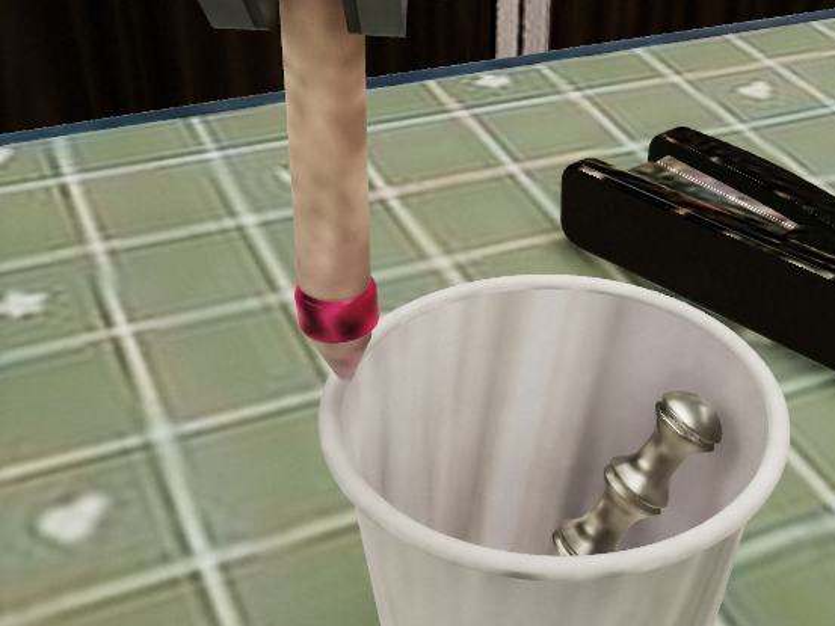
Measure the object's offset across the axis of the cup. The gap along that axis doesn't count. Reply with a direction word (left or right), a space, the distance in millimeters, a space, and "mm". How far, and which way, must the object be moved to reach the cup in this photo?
right 32.7 mm

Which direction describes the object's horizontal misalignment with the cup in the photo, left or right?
Left

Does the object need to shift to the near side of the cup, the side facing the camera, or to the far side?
near
